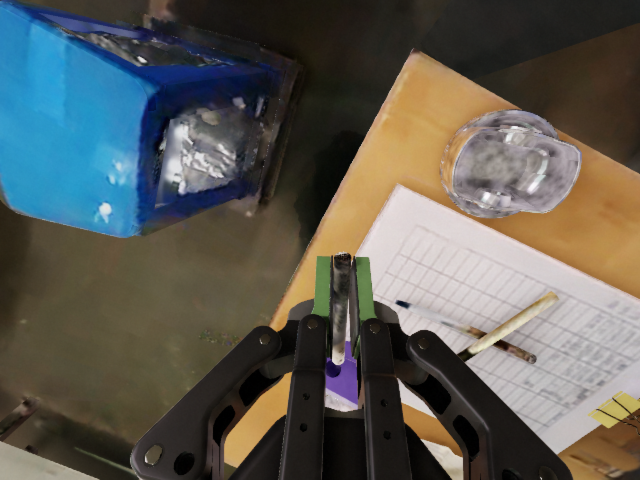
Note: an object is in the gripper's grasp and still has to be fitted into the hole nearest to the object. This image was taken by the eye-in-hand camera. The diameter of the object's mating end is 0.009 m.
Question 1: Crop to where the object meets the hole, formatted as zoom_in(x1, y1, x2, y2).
zoom_in(290, 310, 390, 410)
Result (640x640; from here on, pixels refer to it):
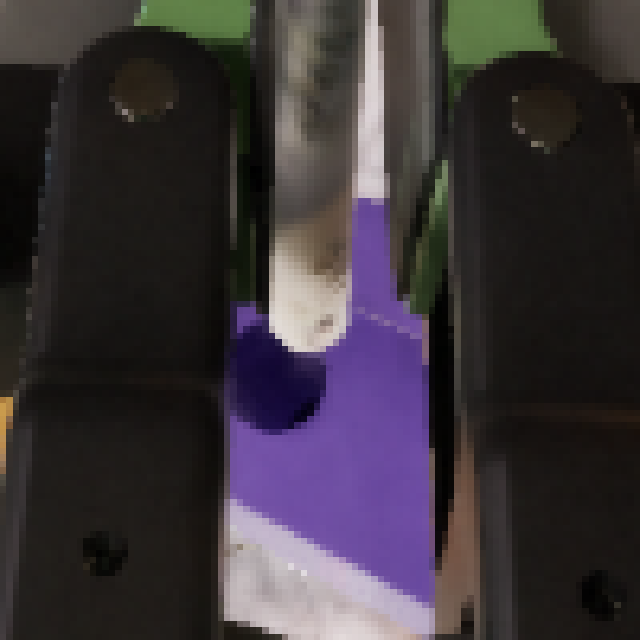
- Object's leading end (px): (307, 314)
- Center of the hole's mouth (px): (273, 375)
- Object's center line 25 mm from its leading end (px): (312, 190)
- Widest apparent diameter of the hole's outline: 115 px
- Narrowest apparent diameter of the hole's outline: 106 px
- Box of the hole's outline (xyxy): [221, 319, 327, 432]
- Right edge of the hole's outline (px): (327, 371)
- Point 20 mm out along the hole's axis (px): (237, 331)
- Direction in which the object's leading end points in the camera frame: [0.02, 0.77, 0.64]
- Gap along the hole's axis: 12.5 mm
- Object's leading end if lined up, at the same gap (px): (251, 348)
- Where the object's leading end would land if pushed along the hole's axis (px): (327, 342)

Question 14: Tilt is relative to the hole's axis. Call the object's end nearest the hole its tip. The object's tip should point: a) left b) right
b

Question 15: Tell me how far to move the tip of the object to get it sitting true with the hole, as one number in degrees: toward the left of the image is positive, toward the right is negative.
-12°

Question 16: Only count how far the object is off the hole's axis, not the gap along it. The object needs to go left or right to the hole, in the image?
Left

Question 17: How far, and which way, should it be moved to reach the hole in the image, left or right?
6.5 mm left

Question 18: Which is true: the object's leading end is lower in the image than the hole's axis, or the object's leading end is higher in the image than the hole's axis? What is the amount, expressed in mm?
3.3 mm higher

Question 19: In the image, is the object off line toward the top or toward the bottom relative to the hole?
Toward the top

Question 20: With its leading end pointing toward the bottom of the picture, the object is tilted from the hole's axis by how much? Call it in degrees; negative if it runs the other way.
14

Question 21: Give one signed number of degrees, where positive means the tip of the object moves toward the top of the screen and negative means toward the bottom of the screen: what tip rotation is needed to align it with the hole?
14
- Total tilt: 18 deg
